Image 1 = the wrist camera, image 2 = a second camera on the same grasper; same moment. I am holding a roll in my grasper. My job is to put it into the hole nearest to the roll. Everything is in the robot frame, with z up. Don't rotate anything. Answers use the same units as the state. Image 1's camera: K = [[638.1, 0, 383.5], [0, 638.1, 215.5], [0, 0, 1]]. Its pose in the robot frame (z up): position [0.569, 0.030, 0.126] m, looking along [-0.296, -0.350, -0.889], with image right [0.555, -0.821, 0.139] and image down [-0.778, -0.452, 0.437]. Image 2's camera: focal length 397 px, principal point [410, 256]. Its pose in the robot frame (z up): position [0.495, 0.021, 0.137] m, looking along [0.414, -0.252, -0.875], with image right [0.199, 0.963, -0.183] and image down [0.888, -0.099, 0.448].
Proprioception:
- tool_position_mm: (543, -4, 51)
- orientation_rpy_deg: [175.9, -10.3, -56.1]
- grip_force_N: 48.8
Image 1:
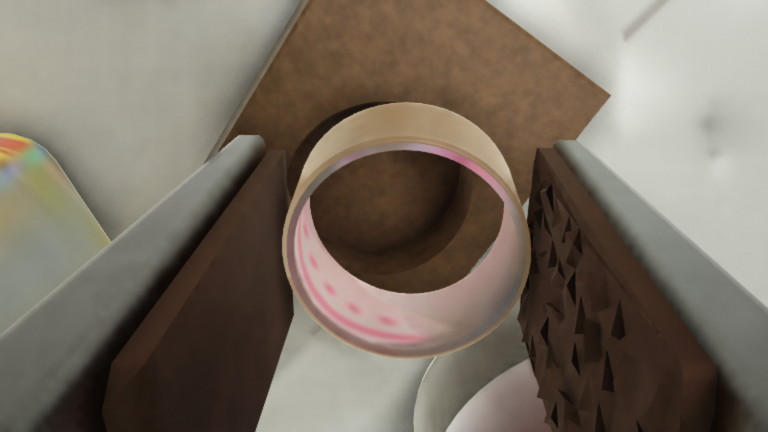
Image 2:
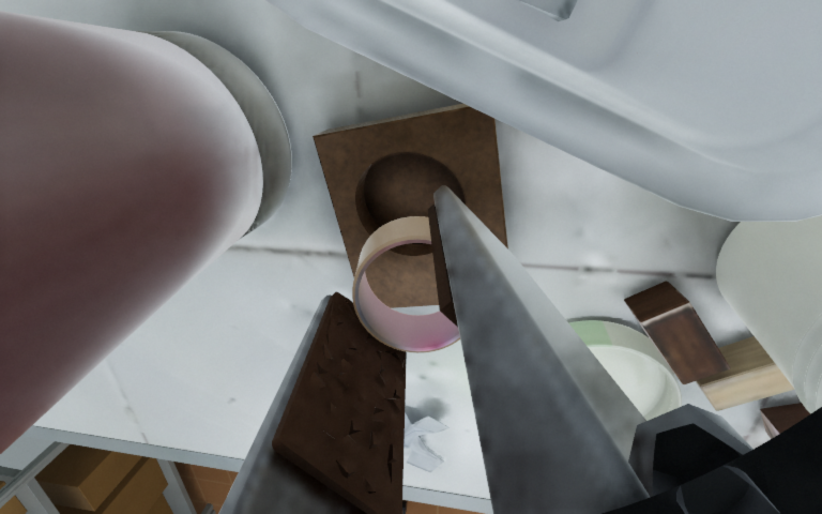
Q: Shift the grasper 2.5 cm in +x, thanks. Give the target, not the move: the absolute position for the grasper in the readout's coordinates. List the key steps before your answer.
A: Now at (543, -4, 51)
Move by (25, 0, 0)
x: 543 + 25 = 568
y: -4 + 0 = -4
z: 51 + 0 = 51
=> (568, -4, 51)
